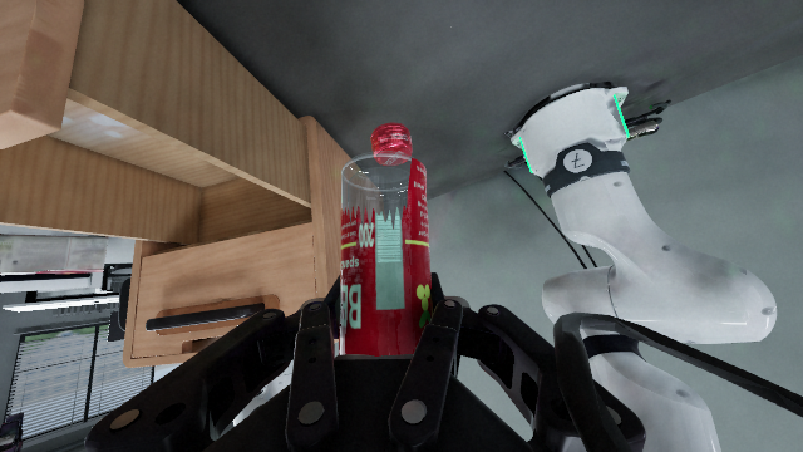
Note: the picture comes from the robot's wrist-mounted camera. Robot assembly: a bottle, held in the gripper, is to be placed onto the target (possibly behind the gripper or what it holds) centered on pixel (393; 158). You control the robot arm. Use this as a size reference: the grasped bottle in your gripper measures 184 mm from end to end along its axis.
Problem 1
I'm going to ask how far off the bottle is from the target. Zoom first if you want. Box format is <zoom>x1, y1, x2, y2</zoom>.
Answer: <zoom>270, 130, 470, 330</zoom>
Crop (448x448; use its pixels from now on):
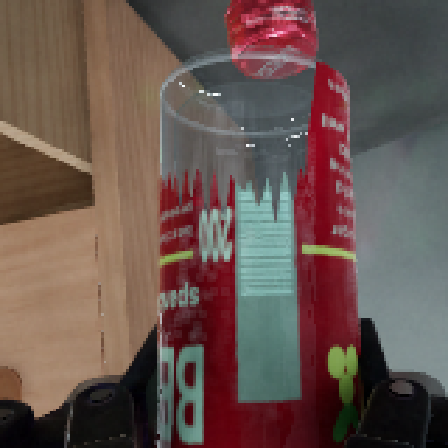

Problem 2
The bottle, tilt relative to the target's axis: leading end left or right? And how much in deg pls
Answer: right, 6°

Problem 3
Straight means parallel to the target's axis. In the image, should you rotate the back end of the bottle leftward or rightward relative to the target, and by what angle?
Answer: Rightward, 6°

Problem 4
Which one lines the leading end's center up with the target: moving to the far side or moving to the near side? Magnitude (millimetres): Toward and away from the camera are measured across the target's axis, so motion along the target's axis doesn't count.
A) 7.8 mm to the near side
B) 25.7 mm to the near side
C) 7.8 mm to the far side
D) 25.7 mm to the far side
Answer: C

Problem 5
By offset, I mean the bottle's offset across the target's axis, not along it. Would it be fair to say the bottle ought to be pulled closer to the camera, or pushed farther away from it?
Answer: pushed

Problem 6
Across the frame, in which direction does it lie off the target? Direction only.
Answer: left

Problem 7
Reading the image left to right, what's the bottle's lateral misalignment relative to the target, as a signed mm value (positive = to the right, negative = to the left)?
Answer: -7.6 mm

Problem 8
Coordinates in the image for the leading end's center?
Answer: [254, 87]

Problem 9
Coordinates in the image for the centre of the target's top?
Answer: [276, 62]

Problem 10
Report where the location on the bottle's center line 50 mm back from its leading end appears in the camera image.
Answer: [257, 257]

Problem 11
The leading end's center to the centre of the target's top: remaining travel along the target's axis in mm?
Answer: 11.1 mm

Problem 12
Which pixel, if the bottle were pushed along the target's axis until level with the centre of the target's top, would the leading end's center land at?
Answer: [250, 53]

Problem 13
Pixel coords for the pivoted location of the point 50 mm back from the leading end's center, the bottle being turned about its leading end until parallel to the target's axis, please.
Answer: [278, 256]

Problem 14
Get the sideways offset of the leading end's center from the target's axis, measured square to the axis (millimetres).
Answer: 10.9 mm
